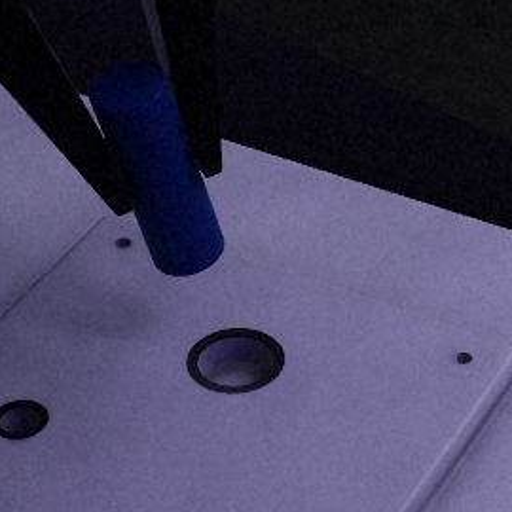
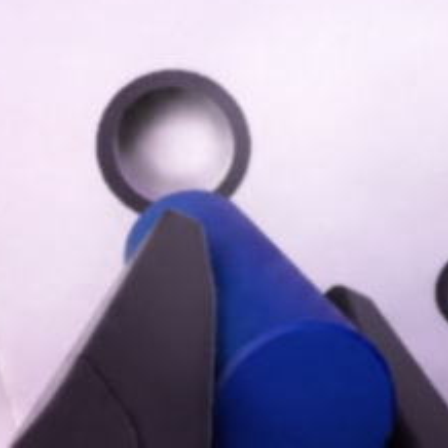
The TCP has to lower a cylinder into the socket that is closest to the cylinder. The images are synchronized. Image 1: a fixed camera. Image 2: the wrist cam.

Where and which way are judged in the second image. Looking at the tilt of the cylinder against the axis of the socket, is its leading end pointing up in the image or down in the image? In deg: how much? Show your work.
Leading end at [190, 254]
30 mm back along its center line: [249, 338]
If it were straight, that would be at [183, 323]
The difference has a component of 18.7 px down in the image
At about 10.14 px/mm, that's 18.7 / 10.14 = 1.8 mm
Its back end leans asin(1.8 / 30) = 3° that way, so its leading end points up in the image
Answer: 3 degrees up
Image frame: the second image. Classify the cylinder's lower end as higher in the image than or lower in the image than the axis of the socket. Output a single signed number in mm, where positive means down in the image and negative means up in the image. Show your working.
Leading end at [190, 254], socket at [173, 146]
Gap along the axis ≈ 28.5 mm
Pushed straight in, it lands at [194, 211]
Its miss has a component of 64.7 px down in the image
Scale that way ≈ 6.91 px/mm
Offset = 64.7 / 6.91 = 9.4 mm
Answer: 9.4
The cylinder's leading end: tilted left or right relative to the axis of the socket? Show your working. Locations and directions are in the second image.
Leading end at [190, 254]
30 mm back along its center line: [249, 338]
If it were straight, that would be at [183, 323]
The difference has a component of 65.6 px right
At about 10.47 px/mm, that's 65.6 / 10.47 = 6.3 mm
Its back end leans asin(6.3 / 30) = 12° that way, so its leading end points left
Answer: left
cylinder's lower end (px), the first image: [189, 250]
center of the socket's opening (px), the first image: [235, 360]
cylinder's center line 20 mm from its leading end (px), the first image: [164, 186]
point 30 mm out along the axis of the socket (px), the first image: [228, 256]
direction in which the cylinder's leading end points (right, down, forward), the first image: [0.15, 0.69, 0.71]
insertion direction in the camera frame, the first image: [-0.03, 0.78, 0.62]
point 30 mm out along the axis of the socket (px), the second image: [164, 179]
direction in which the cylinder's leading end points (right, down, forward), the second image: [-0.28, -0.19, 0.94]
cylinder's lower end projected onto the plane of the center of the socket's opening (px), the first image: [197, 348]
